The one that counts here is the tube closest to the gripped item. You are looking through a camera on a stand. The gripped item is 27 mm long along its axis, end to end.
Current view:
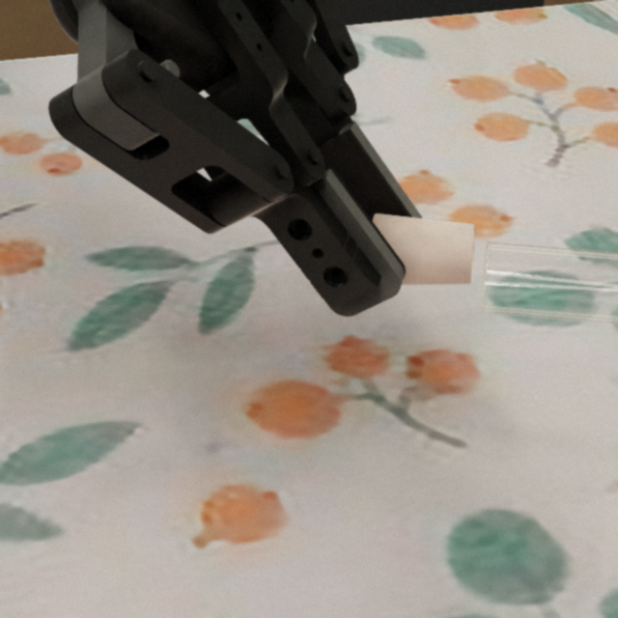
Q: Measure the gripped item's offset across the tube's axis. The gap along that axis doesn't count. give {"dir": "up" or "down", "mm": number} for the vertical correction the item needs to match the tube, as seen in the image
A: {"dir": "down", "mm": 6}
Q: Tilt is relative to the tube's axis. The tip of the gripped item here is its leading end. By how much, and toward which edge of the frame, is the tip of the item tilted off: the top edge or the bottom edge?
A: 2° toward the top edge
